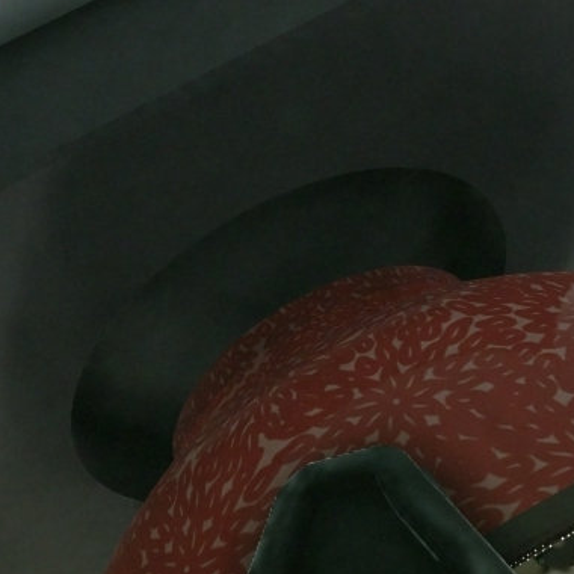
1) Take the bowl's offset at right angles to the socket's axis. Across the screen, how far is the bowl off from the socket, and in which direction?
0.6 mm to the right
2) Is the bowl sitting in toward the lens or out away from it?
out
